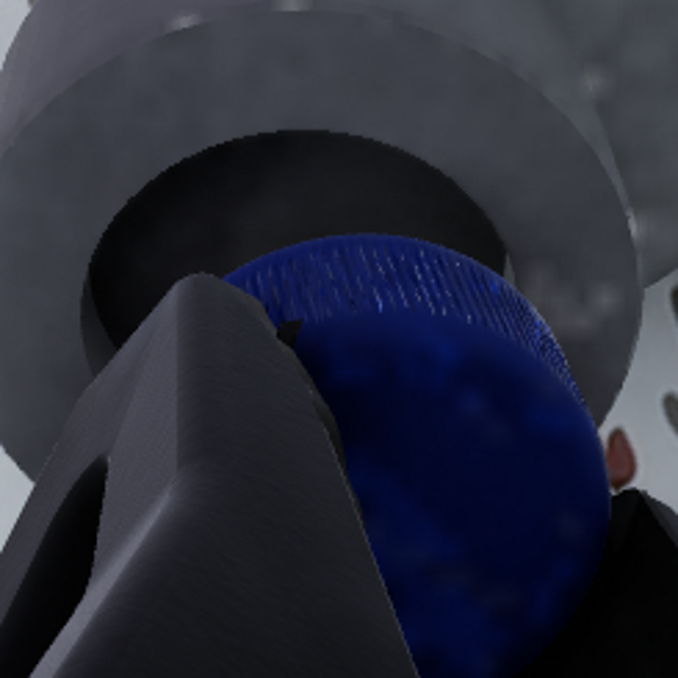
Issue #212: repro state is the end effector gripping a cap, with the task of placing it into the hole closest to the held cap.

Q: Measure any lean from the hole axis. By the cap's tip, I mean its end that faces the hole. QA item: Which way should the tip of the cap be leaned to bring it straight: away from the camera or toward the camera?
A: The tip should be leaned 8° toward the camera.

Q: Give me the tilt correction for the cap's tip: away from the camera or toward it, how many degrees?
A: Toward the camera, 8°

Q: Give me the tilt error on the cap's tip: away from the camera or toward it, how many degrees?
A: Away from the camera, 8°

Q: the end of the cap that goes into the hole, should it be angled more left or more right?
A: right

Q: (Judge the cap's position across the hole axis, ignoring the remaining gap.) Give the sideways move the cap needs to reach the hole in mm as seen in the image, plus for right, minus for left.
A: -3.1 mm
